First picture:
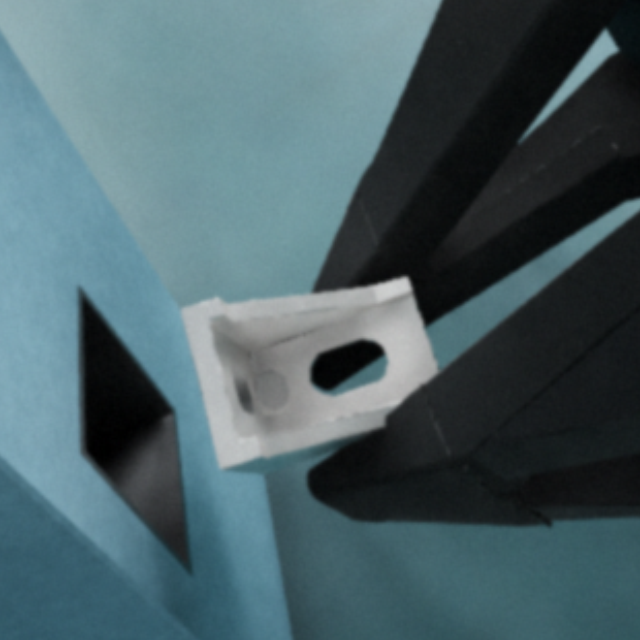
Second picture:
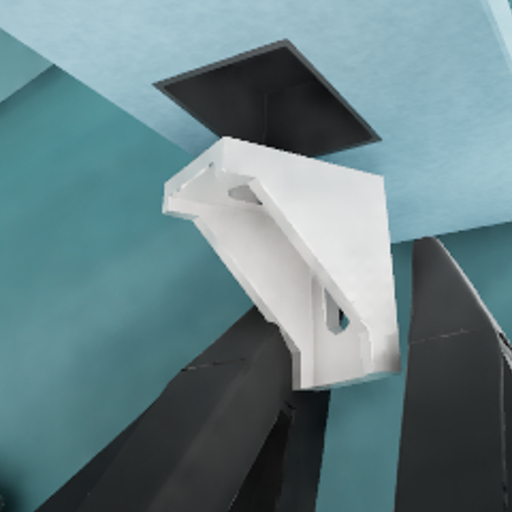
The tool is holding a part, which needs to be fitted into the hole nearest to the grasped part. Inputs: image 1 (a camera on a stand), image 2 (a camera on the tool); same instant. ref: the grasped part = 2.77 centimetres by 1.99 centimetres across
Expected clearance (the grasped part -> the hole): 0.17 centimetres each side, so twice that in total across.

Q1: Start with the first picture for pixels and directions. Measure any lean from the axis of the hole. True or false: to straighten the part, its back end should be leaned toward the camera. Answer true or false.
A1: true

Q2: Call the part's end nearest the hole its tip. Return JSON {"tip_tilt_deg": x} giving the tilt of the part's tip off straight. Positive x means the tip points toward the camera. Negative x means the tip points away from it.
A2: {"tip_tilt_deg": 2}
